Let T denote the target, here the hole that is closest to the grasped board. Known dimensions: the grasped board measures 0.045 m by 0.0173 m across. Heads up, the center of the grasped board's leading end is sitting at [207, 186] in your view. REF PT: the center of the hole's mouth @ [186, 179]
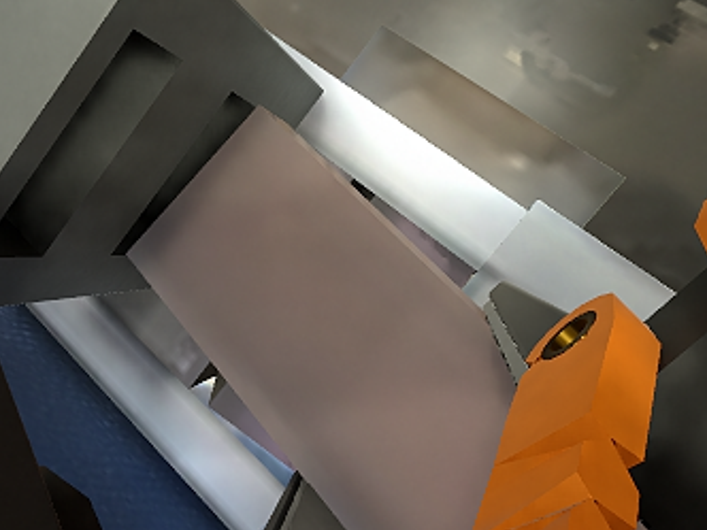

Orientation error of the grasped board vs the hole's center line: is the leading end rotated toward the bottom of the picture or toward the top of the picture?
Up

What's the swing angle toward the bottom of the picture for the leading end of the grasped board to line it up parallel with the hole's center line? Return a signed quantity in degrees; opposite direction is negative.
+6

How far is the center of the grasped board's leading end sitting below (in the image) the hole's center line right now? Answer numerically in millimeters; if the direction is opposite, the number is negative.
-1.9

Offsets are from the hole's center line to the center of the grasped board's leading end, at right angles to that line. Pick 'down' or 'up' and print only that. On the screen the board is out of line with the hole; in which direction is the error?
up

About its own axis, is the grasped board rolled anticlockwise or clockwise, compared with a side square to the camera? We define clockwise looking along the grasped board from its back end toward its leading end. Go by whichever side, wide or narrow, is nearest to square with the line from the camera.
Anticlockwise

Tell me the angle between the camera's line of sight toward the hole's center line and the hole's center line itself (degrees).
67°

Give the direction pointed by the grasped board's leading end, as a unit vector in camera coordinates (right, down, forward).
[-0.62, -0.67, 0.40]

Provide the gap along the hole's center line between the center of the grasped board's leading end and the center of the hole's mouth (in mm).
5.0 mm

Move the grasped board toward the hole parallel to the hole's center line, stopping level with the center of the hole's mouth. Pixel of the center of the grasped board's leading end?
[192, 173]

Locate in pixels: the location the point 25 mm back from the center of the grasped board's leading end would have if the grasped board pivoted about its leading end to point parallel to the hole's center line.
[288, 256]
